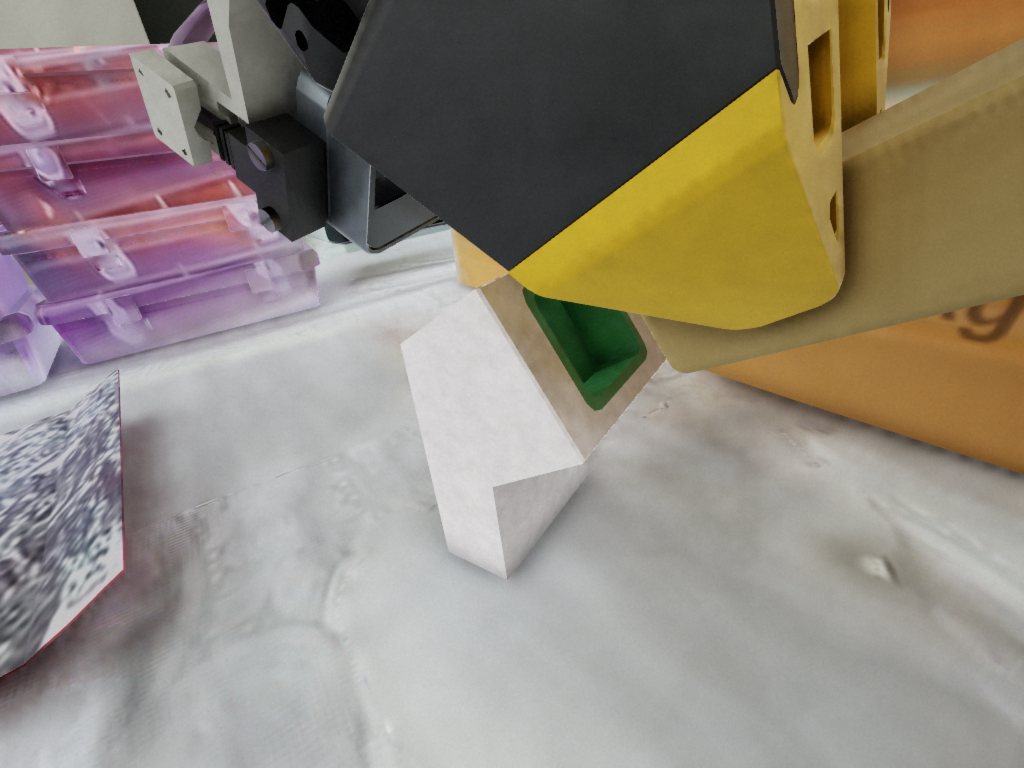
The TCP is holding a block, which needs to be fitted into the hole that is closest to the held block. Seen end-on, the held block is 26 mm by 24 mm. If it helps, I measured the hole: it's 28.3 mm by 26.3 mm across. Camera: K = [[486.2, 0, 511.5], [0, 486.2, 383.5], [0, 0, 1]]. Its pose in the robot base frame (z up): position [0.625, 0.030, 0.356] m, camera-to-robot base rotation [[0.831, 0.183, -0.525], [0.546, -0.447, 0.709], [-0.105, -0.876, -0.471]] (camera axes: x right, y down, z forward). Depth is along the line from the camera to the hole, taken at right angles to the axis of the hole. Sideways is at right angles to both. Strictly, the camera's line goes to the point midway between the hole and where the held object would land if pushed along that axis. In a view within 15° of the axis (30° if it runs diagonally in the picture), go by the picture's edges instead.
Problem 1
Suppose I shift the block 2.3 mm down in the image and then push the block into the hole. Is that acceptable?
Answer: No. That move goes the wrong way. Tilt the block's rear end 5° up in the image and 6° away from the camera, pivoting on its leading end. Roll it 7° clockwise, as seen from its rear end. Move the block 2.3 mm up in the image. Then push it straight in.

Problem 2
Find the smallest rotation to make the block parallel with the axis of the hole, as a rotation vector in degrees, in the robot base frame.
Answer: [-4, -4, 6]

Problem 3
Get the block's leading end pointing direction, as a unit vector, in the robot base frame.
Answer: [-0.88, 0.12, -0.46]

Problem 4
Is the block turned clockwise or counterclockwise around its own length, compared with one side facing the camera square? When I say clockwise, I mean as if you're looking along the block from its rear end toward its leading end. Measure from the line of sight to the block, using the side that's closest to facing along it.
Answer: counterclockwise

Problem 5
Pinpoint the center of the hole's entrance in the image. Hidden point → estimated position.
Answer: (592, 324)

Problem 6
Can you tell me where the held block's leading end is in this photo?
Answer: (668, 298)

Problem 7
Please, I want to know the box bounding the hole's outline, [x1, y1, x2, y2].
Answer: [529, 258, 642, 402]

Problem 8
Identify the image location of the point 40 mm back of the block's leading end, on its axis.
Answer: (915, 204)

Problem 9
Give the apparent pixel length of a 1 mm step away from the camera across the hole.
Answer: 2.4

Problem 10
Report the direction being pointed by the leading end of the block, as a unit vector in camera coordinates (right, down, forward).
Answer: [-0.61, 0.19, 0.77]

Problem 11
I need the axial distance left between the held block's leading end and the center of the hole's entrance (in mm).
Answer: 18.6 mm

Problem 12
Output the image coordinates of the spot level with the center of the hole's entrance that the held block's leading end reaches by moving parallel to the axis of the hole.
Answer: (597, 333)

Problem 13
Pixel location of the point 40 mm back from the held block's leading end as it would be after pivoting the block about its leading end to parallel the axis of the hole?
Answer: (909, 180)
